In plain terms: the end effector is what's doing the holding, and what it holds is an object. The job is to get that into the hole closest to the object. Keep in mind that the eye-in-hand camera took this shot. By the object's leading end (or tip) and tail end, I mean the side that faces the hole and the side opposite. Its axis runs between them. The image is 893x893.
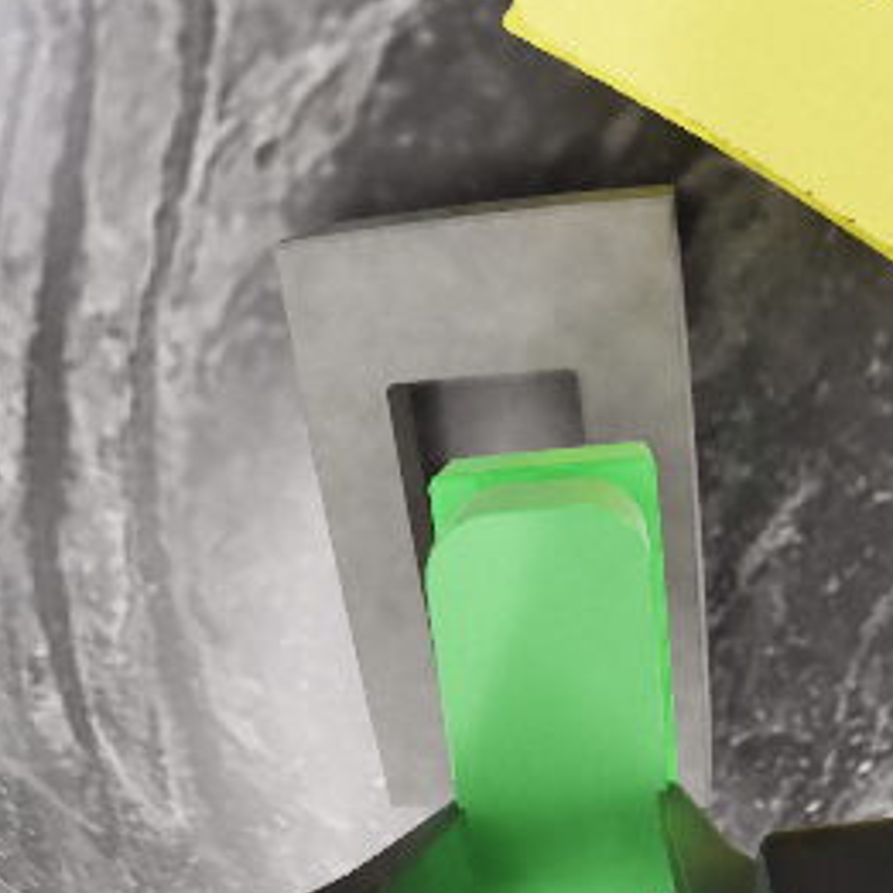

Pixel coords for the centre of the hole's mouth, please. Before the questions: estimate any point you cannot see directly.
[504, 550]
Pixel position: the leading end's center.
[567, 643]
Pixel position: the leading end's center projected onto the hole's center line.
[477, 611]
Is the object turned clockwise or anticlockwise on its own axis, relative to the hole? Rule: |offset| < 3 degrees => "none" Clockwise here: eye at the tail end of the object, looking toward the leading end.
none
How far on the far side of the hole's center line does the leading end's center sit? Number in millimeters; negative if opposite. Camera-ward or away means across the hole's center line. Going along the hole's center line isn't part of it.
0.1
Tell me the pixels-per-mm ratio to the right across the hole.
5.5
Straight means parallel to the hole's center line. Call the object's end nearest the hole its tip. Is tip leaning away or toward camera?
away
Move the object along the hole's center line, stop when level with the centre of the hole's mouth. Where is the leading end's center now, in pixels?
[584, 579]
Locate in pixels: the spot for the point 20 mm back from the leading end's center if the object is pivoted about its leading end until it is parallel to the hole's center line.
[549, 711]
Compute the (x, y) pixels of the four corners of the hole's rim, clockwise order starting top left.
[384, 384], [577, 367], [612, 702], [443, 705]
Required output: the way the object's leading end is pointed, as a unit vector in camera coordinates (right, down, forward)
[0.07, -0.28, 0.96]
